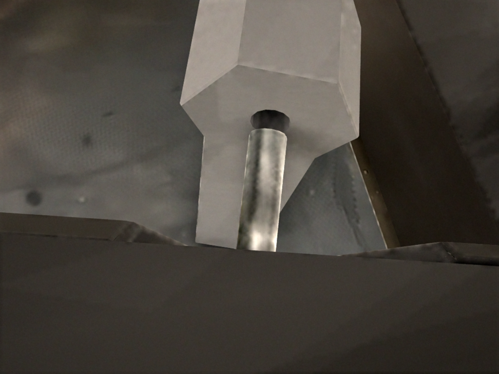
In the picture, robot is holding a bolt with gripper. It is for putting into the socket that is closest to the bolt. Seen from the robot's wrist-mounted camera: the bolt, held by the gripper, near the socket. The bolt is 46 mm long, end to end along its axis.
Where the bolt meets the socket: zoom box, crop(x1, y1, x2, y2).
crop(130, 40, 370, 280)
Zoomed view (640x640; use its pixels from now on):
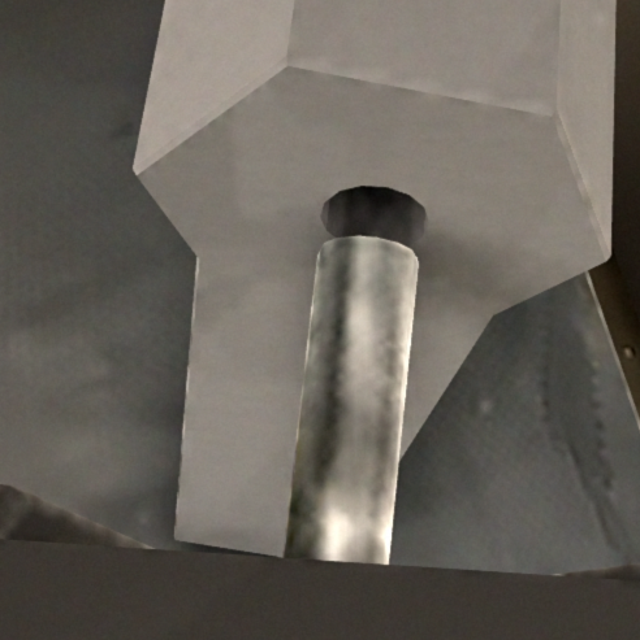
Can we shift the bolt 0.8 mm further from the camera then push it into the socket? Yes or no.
No. That move goes the wrong way. Tilt the bolt's back end 14° nearer to the camera, pivoting on its leading end. Move the bolt 0.8 mm nearer to the camera. Then slide it straight in.
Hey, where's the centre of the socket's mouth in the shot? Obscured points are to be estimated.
(374, 219)
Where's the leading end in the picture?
(368, 250)
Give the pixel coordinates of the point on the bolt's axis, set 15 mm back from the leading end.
(349, 435)
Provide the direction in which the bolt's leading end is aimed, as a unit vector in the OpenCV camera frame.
[0.11, -0.96, 0.25]
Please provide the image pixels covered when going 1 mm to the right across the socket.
12.7
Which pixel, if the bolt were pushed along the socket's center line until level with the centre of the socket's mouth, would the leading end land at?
(371, 224)
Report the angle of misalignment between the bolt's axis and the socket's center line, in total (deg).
14
